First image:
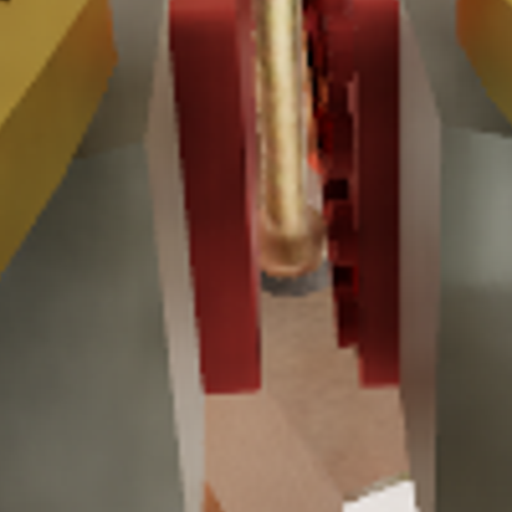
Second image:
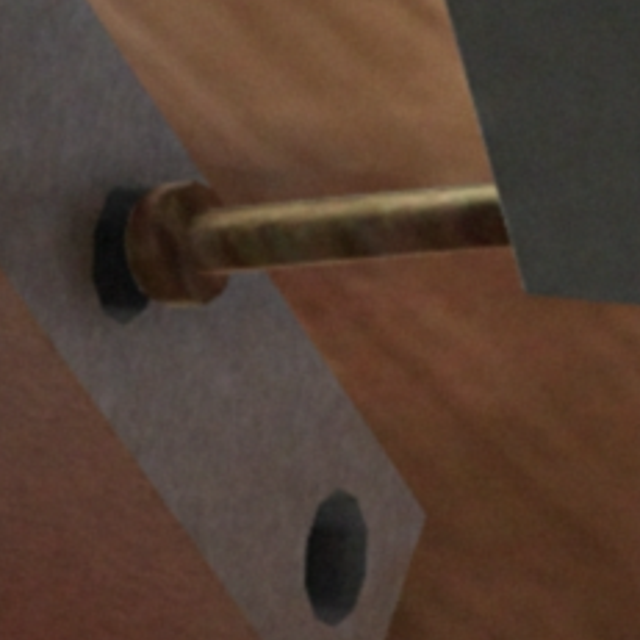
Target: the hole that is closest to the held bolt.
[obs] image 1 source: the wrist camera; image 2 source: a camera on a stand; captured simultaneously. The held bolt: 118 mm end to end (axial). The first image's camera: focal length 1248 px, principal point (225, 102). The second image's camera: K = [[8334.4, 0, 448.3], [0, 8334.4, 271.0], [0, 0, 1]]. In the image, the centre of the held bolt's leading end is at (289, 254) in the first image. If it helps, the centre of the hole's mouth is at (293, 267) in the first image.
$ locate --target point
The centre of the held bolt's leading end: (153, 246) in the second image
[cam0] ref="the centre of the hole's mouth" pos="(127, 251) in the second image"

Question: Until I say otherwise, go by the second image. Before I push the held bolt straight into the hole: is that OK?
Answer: Not yet. Tilt the held bolt's back end 8° down in the image and 6° away from the camera, pivoting on its leading end. Then guide it straight in.
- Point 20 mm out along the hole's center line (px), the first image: (284, 108)
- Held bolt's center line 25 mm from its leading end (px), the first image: (279, 73)
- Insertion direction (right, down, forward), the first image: [0.07, 0.87, 0.48]
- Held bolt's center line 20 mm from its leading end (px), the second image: (391, 225)
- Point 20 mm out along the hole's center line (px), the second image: (379, 270)
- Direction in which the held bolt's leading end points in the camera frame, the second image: [-0.84, 0.07, 0.53]
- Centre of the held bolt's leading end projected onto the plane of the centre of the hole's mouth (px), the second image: (128, 245)
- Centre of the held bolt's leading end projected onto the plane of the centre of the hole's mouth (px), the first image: (290, 269)
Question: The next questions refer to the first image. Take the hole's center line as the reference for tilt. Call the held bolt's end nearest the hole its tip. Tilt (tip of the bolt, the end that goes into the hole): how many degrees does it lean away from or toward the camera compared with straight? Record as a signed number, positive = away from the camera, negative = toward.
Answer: 10°
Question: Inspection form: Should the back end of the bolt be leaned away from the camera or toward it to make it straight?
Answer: The back end should be leaned 10° away from the camera.
